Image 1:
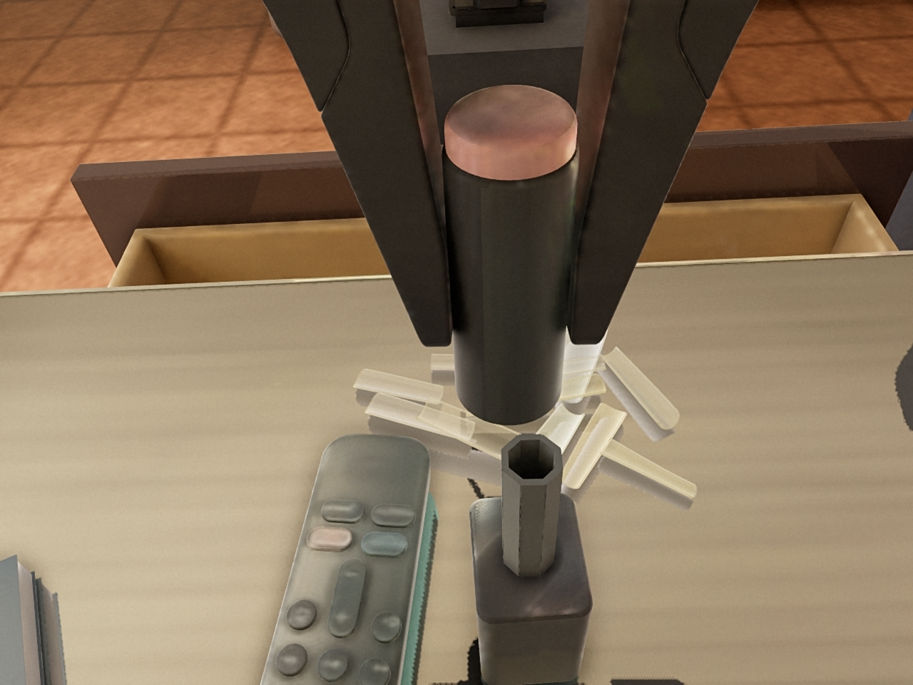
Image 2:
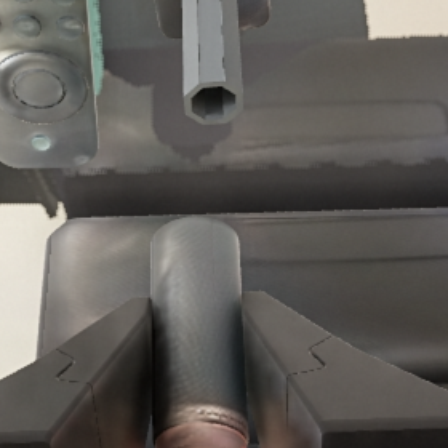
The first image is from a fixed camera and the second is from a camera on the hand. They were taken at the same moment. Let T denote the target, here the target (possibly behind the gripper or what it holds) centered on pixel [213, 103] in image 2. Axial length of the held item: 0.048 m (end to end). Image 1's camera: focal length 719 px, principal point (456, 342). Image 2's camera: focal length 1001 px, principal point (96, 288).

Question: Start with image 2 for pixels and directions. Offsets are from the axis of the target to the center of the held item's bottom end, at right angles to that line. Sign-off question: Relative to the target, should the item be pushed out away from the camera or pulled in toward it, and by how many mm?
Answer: In toward the camera, 6.8 mm
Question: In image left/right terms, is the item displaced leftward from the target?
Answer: Yes
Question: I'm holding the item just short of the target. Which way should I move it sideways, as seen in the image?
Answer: Right.
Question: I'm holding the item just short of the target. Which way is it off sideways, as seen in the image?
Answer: Left.
